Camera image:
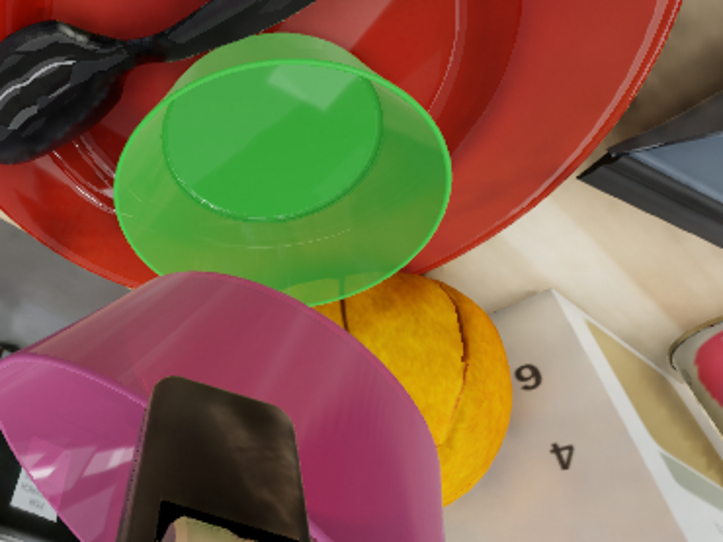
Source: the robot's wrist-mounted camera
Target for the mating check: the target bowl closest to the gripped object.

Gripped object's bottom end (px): (257, 399)
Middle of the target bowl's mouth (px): (271, 212)
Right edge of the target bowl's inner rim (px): (442, 204)
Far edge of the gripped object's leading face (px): (251, 480)
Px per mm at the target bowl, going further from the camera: 2.0
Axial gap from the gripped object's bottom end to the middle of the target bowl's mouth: 66.8 mm
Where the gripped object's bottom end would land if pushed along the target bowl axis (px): (254, 238)

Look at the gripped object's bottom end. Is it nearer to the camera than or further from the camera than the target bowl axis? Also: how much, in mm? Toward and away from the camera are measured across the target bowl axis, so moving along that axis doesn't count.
13.7 mm further

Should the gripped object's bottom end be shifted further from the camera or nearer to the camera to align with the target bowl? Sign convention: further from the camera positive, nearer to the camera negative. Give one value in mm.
-13.7

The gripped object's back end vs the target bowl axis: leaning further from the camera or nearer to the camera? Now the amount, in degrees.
11 degrees nearer

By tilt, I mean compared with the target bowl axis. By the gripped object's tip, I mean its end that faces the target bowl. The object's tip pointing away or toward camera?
away

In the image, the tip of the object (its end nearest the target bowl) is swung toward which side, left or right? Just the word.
right

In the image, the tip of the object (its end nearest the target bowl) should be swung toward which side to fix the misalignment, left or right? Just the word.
left

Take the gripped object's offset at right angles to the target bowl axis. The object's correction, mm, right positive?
6.7 mm

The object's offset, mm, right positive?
-6.7 mm
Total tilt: 28 degrees
